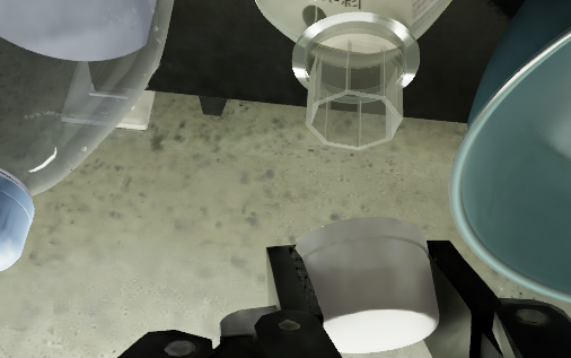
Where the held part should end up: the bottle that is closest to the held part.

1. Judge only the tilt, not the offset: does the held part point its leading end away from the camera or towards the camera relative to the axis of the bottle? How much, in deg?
2.1° towards
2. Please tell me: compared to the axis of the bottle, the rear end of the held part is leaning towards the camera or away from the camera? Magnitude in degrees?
2.1° away
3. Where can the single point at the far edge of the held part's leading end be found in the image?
[357, 275]
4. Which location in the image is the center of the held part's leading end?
[358, 248]
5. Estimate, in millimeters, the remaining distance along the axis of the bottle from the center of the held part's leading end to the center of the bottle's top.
35 mm
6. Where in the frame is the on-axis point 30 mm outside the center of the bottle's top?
[350, 225]
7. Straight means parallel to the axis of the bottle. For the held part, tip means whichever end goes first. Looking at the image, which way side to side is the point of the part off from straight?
Left
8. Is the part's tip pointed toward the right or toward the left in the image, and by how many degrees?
Toward the left, 8.6°
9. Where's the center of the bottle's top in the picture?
[353, 121]
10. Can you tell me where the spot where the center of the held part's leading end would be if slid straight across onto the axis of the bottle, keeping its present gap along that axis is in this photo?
[349, 246]
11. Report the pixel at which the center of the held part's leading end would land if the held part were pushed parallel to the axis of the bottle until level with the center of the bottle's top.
[361, 123]
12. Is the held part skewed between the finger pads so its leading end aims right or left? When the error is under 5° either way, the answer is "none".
none
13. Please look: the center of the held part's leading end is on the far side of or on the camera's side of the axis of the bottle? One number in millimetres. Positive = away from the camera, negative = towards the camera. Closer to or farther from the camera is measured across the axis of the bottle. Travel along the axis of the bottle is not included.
0
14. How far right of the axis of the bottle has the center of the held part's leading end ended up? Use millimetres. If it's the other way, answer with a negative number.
2
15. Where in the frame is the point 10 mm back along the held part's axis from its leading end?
[365, 289]
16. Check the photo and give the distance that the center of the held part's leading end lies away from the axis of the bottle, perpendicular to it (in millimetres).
2
